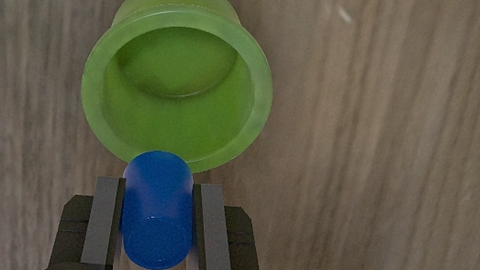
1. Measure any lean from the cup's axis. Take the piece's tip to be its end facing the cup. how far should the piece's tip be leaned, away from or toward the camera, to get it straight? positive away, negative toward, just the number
-5°

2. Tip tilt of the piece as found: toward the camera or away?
As found, the tip is tilted 5° away from the camera.

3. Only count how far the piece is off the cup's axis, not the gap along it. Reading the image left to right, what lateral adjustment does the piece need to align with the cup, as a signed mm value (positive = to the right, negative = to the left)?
+5 mm

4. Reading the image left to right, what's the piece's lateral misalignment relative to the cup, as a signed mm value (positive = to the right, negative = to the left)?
-5 mm

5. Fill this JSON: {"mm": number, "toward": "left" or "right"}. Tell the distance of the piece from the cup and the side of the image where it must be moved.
{"mm": 5, "toward": "right"}

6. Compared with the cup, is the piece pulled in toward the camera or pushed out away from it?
Pushed out

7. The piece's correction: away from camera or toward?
Toward the camera.
